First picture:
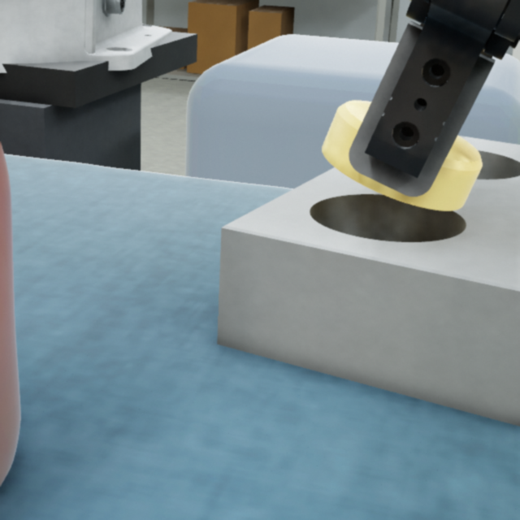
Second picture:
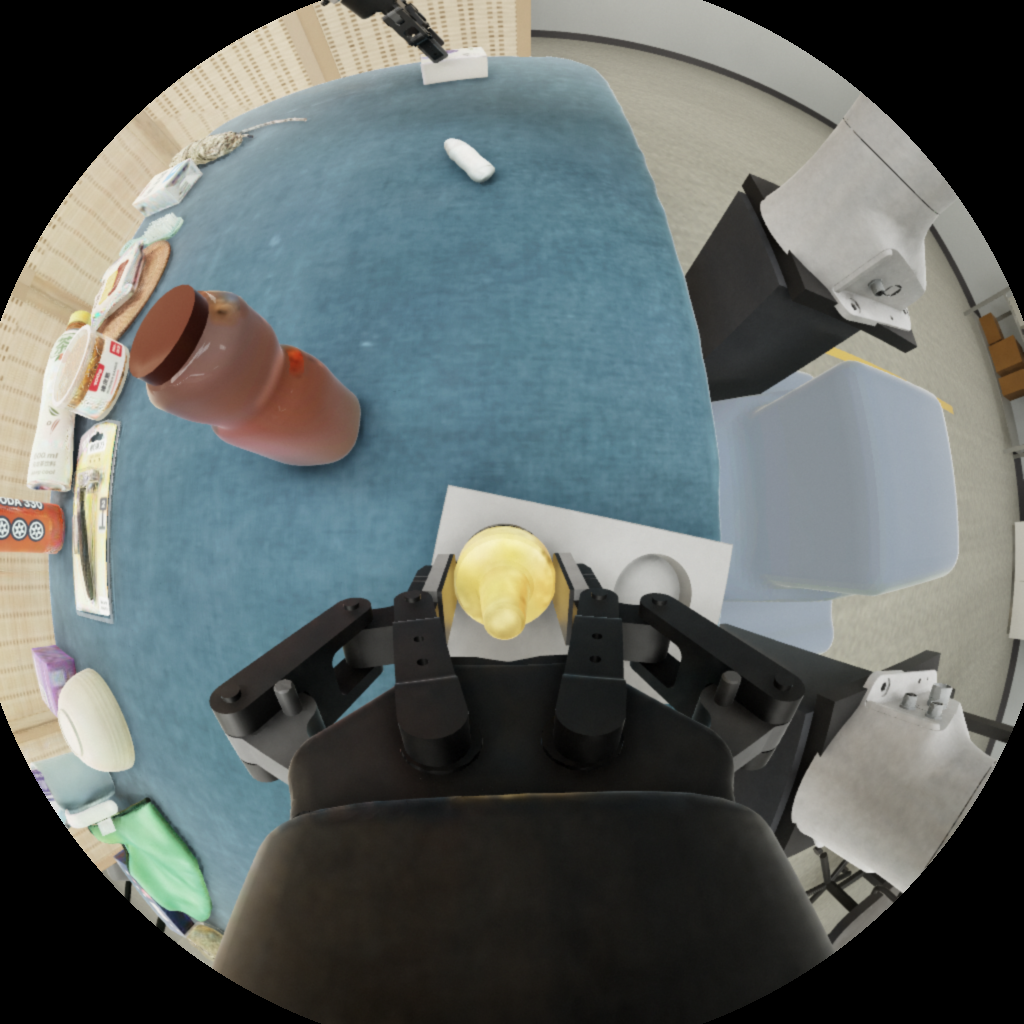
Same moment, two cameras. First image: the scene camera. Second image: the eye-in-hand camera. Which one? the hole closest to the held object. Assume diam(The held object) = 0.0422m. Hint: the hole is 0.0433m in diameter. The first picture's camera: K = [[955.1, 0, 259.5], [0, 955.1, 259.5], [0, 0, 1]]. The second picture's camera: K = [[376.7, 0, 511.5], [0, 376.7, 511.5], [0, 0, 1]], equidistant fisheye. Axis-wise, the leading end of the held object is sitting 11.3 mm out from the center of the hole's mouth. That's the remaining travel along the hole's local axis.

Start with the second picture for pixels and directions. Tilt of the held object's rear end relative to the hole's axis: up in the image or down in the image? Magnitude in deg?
15 degrees down
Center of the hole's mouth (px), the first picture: (387, 216)
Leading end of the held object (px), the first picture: (392, 177)
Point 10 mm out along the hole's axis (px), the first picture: (391, 181)
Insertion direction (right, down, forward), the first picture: [-0.05, 0.94, 0.35]
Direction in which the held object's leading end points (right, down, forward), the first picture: [-0.31, 0.87, 0.38]
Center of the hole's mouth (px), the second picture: (503, 570)
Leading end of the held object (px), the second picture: (504, 572)
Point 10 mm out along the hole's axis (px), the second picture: (503, 571)
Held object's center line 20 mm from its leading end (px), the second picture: (504, 589)
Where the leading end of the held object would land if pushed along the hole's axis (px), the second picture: (504, 570)
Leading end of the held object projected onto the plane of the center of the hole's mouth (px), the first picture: (388, 216)
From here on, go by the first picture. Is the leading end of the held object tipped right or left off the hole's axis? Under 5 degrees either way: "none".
Left
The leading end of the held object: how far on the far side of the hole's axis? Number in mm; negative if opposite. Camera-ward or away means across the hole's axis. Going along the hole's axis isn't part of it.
0
